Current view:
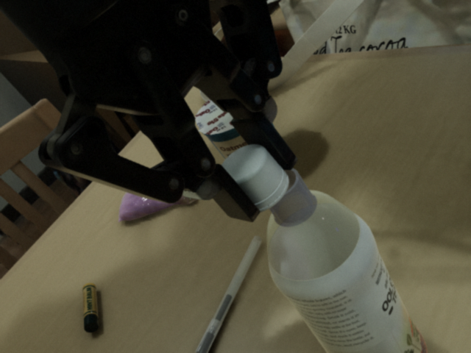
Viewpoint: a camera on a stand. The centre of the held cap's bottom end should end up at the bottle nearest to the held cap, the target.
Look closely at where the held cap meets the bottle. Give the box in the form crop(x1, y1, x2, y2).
crop(200, 140, 320, 260)
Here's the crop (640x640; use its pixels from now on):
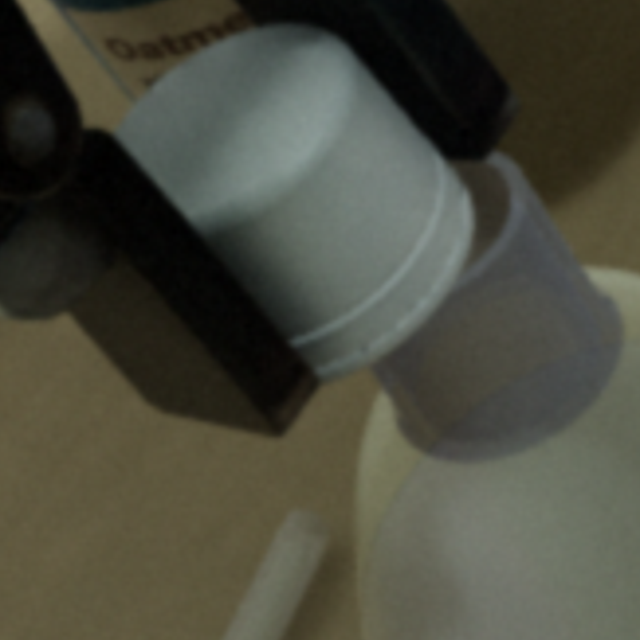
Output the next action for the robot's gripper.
Tilt the held cap's upper end 4° right, pivoting on its lower end. Shift the held cap 8.8 mm right and 2.8 mm away from the camera. Then guide it straight on.
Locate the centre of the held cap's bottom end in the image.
[342, 274]
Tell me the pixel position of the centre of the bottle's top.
[414, 228]
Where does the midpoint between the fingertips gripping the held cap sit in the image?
[345, 264]
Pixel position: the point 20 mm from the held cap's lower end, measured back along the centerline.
[244, 144]
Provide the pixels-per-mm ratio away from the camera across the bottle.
5.8
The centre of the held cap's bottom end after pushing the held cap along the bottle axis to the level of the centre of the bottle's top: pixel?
[350, 286]
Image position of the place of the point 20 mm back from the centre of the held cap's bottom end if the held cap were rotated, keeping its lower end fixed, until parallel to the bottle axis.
[255, 137]
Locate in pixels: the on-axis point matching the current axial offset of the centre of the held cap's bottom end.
[407, 216]
